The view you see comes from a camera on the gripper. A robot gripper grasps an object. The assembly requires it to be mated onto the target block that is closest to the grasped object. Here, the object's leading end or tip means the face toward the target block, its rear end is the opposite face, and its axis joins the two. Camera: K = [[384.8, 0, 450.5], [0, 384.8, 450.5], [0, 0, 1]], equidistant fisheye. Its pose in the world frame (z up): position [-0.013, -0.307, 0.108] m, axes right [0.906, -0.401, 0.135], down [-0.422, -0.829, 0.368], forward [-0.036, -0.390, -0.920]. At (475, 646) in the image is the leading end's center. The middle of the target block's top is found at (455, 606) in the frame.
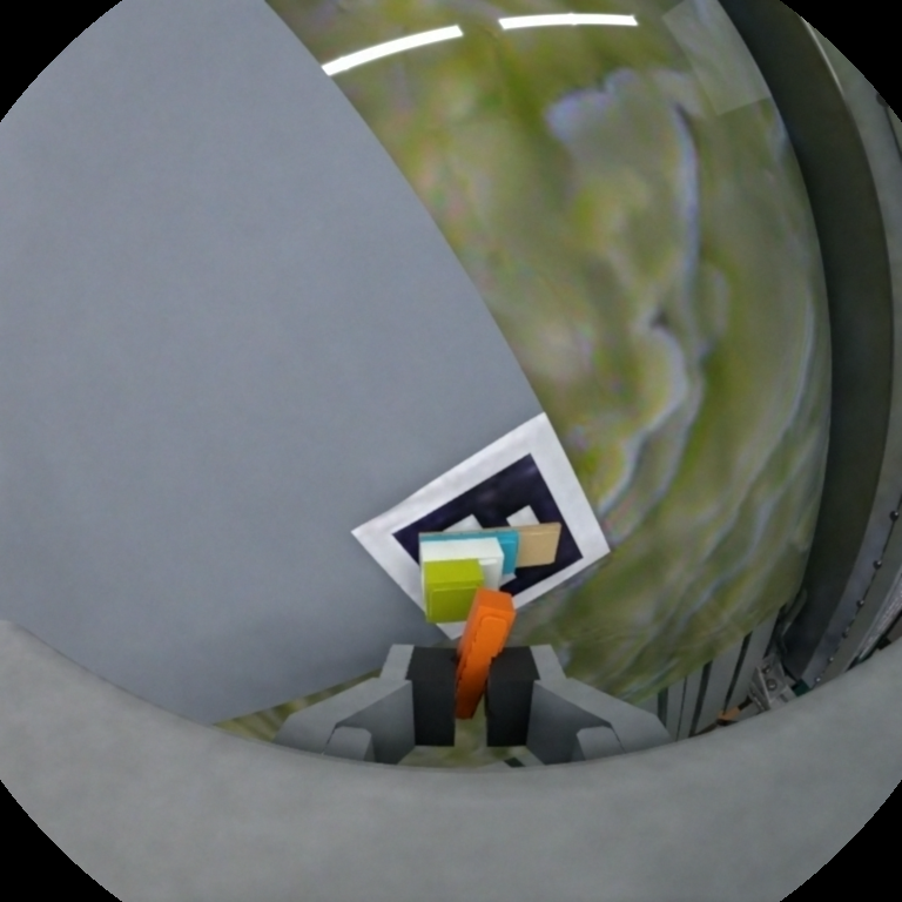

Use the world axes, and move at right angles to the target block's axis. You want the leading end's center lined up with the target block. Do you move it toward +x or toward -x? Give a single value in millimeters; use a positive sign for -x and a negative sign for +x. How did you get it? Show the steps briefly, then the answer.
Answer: Move to the right ≈ -2.6 mm, along [0.97, -0.25, 0.00]
Move further from the camera ≈ 1.6 mm, along [-0.25, -0.97, 0.00]
x: -2.6 × 0.97 + 1.6 × -0.25 = -2.9 mm
=> 2.9

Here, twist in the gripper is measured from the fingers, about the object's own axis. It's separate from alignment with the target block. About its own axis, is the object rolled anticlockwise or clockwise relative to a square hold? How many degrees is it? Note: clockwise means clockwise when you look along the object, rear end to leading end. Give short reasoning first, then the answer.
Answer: Across its leading end, its midline runs from (459, 642) to (490, 649)
Square in the fingers, that would run from (458, 645) to (491, 645)
So it's rolled about 15° clockwise
=> 15° clockwise

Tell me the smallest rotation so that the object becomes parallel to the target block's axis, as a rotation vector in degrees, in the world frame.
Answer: [20, 2, 0]

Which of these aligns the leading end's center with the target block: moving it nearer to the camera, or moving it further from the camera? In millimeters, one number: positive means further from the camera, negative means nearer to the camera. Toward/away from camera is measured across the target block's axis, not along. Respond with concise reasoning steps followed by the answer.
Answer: Leading end at (475, 646), target block at (455, 606)
Gap along the axis ≈ 16.5 mm
Pushed straight on, it lands at (464, 600)
Its miss has a component of 4.0 px nearer to the camera
Scale that way ≈ 2.51 px/mm
Offset = 4.0 / 2.51 = 1.6 mm
=> 1.6

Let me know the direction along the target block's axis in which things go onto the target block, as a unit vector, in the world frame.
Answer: [0.00, 0.00, -1.00]

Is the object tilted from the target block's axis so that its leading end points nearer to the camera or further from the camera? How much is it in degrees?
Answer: 19° further

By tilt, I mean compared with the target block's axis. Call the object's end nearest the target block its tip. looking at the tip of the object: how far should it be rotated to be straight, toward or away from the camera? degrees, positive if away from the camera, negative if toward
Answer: -19°

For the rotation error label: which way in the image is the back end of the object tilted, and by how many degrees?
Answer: Left, 7°

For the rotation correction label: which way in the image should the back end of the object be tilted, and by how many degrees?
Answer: Right, 7°

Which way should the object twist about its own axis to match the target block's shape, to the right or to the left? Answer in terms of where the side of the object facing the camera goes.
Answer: Left

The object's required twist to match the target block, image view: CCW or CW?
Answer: CCW

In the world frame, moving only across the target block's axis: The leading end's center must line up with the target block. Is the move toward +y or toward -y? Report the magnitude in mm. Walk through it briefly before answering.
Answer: Move to the right ≈ -2.6 mm, along [0.97, -0.25, 0.00]
Move further from the camera ≈ 1.6 mm, along [-0.25, -0.97, 0.00]
y: -2.6 × -0.25 + 1.6 × -0.97 = -0.9 mm
=> 0.9 mm -y

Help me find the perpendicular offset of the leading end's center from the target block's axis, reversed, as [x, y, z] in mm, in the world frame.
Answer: [-2.9, -0.9, 0.0]

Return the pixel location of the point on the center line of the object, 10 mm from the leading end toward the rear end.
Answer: (475, 670)

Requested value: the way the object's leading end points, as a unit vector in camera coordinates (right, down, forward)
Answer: [0.04, -0.08, 1.00]

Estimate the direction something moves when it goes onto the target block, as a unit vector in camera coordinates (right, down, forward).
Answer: [-0.13, -0.37, 0.92]

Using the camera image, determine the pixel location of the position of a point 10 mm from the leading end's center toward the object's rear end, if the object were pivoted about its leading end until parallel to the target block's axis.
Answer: (483, 678)
